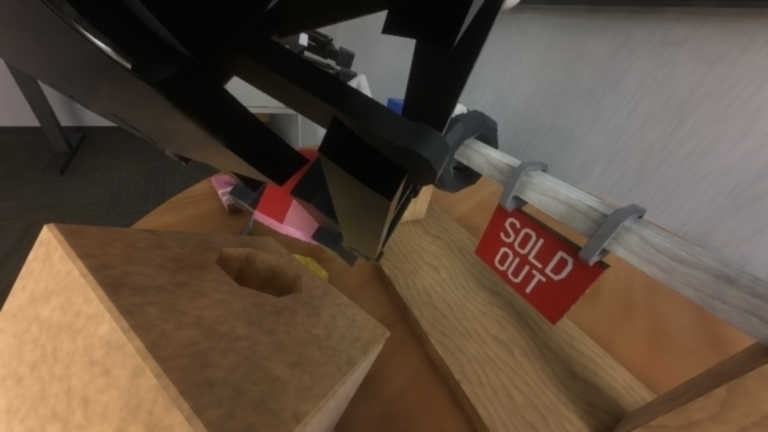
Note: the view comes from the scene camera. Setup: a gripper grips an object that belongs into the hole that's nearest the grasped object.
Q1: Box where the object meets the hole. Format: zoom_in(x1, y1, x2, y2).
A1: zoom_in(160, 50, 540, 430)
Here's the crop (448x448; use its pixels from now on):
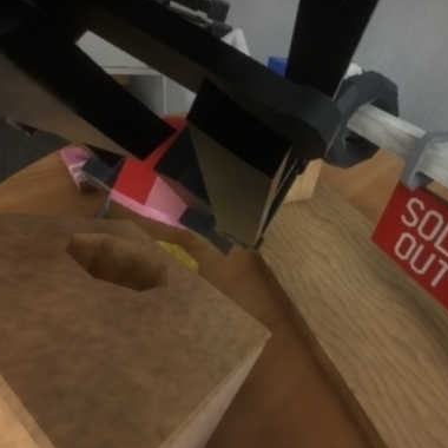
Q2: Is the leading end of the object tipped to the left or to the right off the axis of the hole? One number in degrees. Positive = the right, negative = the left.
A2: 5
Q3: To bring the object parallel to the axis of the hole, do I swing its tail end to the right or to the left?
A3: Right
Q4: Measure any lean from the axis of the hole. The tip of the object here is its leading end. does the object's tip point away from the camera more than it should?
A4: no
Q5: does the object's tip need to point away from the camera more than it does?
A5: yes
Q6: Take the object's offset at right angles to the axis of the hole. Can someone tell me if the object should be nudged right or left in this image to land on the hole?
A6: It should be nudged left.
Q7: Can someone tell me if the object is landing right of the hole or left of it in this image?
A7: It's landing right of it.
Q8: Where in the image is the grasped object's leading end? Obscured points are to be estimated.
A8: (157, 211)
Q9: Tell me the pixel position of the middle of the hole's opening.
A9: (121, 259)
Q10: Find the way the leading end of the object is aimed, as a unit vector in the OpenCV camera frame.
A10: [-0.41, 0.91, -0.02]
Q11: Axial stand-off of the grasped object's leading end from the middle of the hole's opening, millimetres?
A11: 13.6 mm
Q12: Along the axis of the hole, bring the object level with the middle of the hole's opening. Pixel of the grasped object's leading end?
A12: (130, 259)
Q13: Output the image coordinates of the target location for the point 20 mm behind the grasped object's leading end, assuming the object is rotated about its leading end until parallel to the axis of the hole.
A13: (198, 139)
